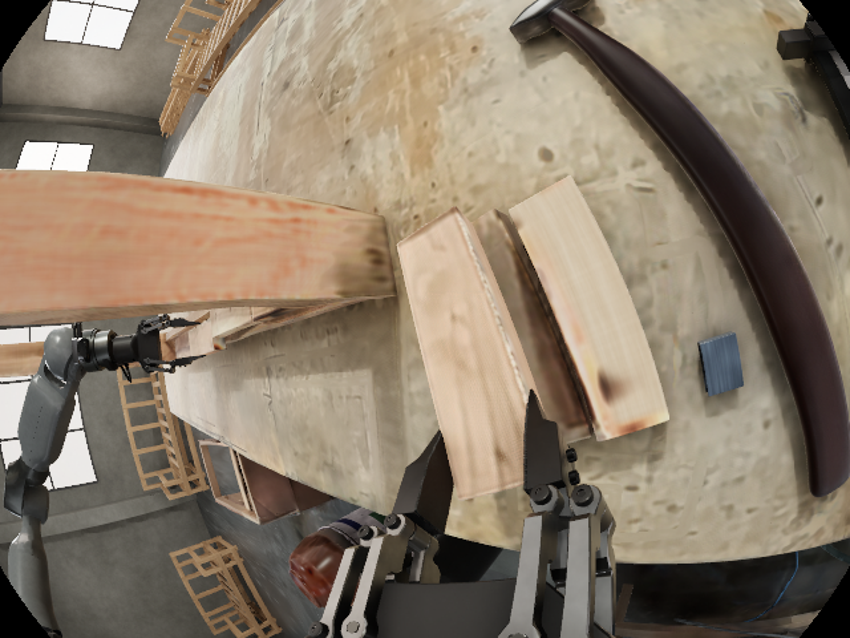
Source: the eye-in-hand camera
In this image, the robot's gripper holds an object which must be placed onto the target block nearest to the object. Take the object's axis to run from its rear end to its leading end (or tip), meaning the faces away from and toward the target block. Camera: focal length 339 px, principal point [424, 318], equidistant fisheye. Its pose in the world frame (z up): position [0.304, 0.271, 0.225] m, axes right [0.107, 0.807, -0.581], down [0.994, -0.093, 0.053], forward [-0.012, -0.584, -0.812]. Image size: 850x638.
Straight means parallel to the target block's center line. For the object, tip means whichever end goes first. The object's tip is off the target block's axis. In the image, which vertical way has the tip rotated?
Down
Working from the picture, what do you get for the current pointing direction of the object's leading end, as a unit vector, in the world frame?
[0.35, -0.02, -0.94]
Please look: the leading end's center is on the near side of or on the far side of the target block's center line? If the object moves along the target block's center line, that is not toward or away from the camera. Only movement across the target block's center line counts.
far side
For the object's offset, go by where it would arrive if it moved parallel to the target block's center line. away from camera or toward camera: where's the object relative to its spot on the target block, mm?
away from camera, 7 mm
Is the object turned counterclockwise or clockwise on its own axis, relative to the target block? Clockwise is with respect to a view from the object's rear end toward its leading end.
counterclockwise
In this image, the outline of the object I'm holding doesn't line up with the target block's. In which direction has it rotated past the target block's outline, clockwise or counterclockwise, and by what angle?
Counterclockwise, 4°.
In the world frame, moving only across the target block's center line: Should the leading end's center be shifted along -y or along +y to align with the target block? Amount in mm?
+y, 7 mm
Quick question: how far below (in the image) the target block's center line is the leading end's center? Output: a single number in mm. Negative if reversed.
1
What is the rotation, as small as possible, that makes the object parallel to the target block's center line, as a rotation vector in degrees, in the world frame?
[1, 20, 0]
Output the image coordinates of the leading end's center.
[477, 345]
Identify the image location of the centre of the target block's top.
[511, 333]
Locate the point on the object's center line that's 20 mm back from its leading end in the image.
[460, 335]
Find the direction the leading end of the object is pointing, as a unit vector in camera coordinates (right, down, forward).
[0.56, 0.30, 0.77]
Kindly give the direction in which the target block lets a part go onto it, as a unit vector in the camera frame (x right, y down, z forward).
[0.58, -0.05, 0.81]
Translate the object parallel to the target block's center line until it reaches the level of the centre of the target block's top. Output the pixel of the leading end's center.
[501, 338]
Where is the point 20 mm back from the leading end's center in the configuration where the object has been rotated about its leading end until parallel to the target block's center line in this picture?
[459, 349]
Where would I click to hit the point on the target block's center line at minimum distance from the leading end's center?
[488, 339]
